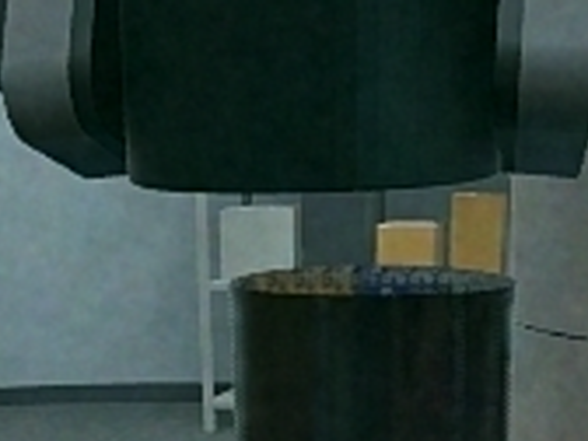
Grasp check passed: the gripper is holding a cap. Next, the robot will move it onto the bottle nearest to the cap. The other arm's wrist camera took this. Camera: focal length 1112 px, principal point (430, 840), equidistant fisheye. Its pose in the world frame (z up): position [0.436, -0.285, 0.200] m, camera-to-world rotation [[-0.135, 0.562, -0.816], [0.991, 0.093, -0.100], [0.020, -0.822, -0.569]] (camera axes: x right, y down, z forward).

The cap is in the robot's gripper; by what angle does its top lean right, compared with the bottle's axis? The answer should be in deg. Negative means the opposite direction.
0
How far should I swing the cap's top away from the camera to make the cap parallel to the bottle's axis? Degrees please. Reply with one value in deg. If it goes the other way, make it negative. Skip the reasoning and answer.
7
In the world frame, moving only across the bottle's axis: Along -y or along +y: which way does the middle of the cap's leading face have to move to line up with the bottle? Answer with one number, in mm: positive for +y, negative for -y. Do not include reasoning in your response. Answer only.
3.0
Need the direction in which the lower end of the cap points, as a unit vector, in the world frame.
[-0.13, -0.02, -0.99]
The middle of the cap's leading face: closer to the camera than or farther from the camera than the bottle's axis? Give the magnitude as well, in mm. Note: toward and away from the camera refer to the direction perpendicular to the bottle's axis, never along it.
Unclear from this view: somewhere between 16.0 mm closer and 4.0 mm closer. A closer look or another angle would help.
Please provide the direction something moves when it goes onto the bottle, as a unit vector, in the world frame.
[0.00, 0.00, -1.00]
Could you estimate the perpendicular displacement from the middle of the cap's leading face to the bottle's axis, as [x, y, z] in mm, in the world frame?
[-8.3, 3.0, 0.0]
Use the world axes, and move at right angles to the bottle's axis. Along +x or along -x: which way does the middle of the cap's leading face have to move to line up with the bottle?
-x
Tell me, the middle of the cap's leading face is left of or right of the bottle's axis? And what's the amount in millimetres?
4.6 mm left
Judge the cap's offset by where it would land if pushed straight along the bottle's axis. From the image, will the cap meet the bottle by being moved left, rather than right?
No
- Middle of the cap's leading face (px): (314, 167)
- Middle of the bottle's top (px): (372, 276)
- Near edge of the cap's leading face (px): (309, 194)
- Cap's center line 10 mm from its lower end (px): (314, 42)
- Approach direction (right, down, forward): [-0.02, 0.82, 0.57]
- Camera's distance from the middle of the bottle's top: 9.7 cm
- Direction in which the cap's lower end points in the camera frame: [-0.02, 0.74, 0.67]
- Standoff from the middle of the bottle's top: 9.6 mm
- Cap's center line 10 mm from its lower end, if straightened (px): (315, 42)
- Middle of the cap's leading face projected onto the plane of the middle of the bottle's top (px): (315, 286)
